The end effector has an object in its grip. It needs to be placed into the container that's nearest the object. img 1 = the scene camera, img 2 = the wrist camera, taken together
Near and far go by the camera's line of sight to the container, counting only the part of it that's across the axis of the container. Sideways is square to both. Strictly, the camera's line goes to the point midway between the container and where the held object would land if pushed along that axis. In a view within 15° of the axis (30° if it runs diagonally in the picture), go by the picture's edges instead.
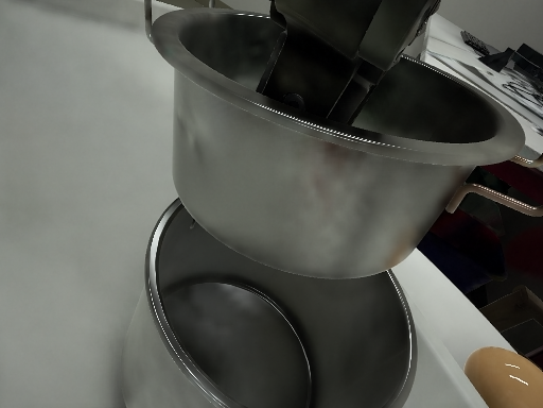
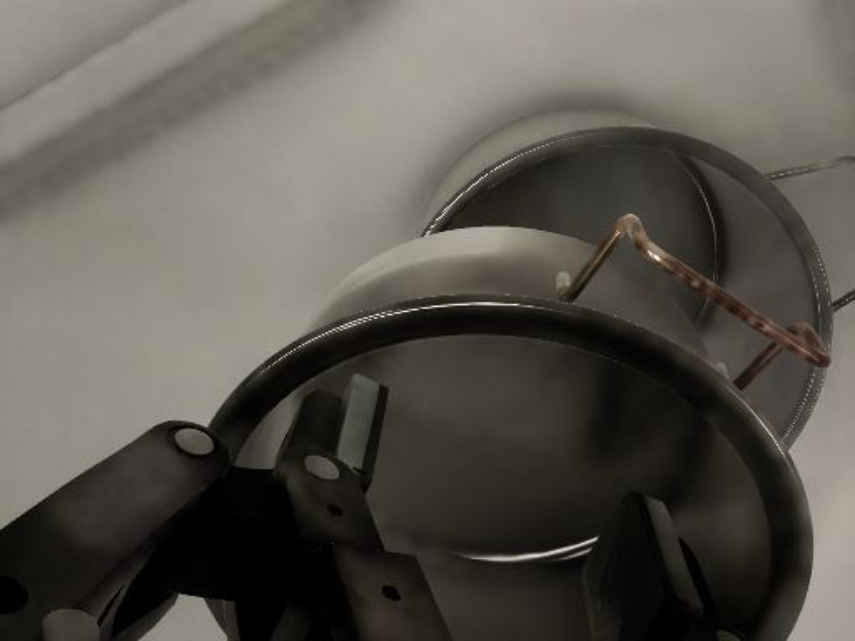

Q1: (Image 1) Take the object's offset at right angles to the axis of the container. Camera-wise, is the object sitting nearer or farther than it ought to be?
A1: farther

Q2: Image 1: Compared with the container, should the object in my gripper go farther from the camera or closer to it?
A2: It should go closer to the camera.

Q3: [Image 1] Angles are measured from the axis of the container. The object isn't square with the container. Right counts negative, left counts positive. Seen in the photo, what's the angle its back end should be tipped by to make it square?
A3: -13°

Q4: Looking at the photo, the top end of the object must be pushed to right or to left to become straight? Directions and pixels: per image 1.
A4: right

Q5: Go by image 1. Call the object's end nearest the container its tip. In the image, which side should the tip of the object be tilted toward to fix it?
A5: Left

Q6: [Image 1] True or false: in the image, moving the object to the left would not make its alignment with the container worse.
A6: False

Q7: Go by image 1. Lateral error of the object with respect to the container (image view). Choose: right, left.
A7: Left
